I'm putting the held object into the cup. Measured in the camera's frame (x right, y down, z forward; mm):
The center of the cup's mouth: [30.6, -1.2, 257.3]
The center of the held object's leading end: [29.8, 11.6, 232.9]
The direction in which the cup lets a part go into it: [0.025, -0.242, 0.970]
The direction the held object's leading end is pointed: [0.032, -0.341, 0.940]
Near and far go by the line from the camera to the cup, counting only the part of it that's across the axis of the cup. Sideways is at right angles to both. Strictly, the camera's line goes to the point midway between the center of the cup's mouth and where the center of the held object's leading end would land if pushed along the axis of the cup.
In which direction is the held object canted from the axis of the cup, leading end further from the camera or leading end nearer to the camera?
Nearer
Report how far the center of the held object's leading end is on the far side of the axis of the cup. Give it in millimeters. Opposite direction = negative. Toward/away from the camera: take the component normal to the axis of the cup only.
+6.0
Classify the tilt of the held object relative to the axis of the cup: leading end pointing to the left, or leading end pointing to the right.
Right
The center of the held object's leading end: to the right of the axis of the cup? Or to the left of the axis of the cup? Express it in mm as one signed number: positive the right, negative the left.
-2.5
